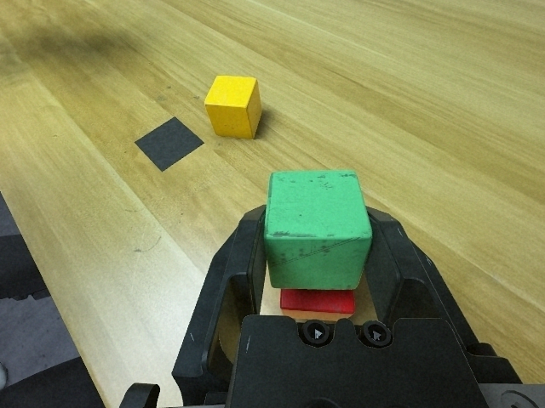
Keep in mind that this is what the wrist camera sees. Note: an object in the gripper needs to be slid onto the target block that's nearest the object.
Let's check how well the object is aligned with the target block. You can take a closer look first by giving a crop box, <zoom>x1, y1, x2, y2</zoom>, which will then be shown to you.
<zoom>180, 140, 390, 350</zoom>
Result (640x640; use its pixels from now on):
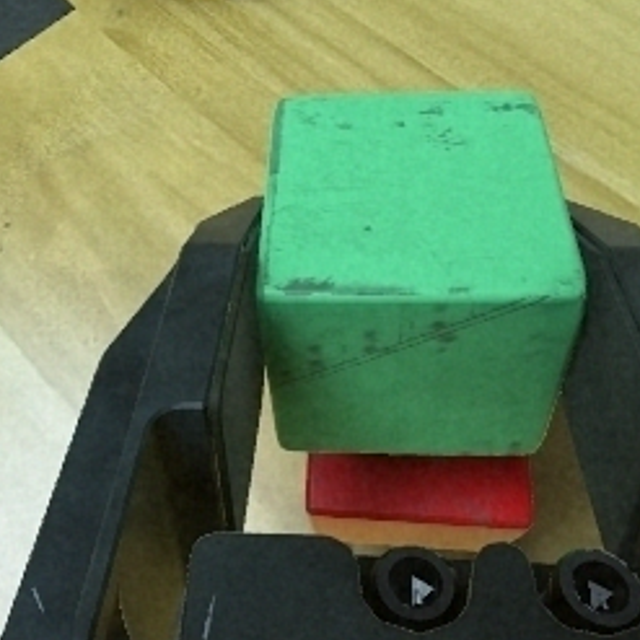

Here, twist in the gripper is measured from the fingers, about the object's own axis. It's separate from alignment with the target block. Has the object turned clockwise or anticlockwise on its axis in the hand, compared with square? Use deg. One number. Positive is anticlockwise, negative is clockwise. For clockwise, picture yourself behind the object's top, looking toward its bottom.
+1

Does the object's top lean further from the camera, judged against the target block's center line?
yes

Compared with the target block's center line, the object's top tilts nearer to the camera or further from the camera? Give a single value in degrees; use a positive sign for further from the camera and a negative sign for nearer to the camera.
+15

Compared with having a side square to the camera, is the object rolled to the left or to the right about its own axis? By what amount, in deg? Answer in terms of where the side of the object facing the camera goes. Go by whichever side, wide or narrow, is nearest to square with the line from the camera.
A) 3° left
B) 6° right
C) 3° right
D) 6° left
B

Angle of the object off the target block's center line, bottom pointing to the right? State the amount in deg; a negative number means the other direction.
+4

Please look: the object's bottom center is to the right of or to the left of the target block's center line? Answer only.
left

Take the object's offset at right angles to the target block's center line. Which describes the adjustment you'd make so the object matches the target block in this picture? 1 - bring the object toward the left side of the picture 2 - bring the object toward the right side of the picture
2

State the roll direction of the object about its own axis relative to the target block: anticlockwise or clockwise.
anticlockwise

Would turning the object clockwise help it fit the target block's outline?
Yes.

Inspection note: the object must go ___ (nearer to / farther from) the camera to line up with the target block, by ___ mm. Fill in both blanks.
Nearer to, 4.5 mm

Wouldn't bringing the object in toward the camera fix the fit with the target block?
Yes

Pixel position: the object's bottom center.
(400, 348)

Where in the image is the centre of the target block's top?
(417, 406)

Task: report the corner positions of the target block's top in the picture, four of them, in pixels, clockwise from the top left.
(314, 301), (519, 308), (537, 529), (302, 514)

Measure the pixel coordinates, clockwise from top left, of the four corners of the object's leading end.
(289, 259), (503, 258), (541, 460), (277, 455)

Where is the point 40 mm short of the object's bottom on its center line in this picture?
(410, 179)

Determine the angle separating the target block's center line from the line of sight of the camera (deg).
15°

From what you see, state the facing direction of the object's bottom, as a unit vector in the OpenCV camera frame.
[0.07, 0.71, 0.70]

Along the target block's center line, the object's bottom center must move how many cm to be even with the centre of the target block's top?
1.70 cm

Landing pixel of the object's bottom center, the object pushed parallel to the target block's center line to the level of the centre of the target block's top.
(396, 377)
